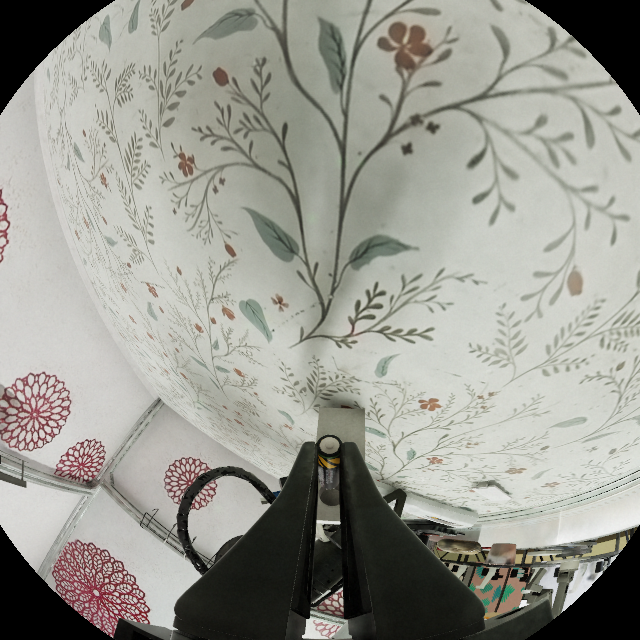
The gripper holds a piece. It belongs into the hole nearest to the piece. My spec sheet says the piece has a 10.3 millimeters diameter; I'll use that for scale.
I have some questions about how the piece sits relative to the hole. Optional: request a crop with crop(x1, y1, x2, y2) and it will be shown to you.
crop(280, 430, 380, 530)
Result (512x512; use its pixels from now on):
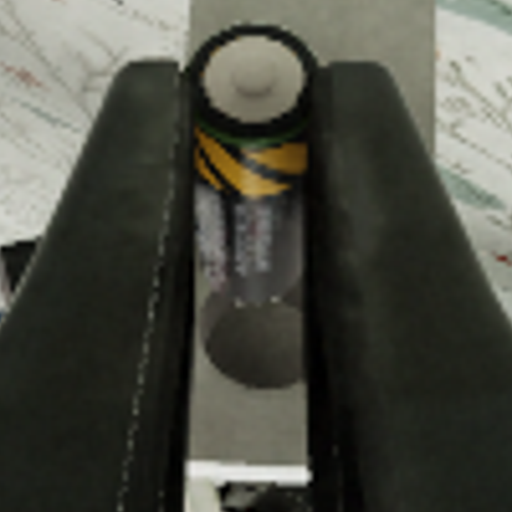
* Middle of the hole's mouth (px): (268, 326)
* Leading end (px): (252, 259)
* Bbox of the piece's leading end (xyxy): [200, 214, 303, 305]
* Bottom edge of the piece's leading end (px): (252, 305)
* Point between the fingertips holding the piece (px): (252, 127)
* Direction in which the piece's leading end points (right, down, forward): [0.03, 0.81, 0.59]
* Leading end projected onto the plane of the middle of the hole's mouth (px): (249, 294)
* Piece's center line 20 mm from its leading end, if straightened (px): (254, 216)

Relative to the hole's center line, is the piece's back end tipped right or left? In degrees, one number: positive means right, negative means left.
0

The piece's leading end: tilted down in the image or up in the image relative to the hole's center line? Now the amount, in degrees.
Down, 7°

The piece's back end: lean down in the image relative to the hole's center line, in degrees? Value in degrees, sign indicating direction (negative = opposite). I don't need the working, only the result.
-7

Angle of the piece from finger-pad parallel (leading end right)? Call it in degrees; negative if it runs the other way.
1

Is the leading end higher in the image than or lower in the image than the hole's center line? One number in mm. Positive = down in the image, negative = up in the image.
-4.0

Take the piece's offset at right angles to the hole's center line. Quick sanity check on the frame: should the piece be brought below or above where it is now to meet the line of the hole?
Below

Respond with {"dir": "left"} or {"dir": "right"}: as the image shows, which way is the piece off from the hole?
{"dir": "left"}

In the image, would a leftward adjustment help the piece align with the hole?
No
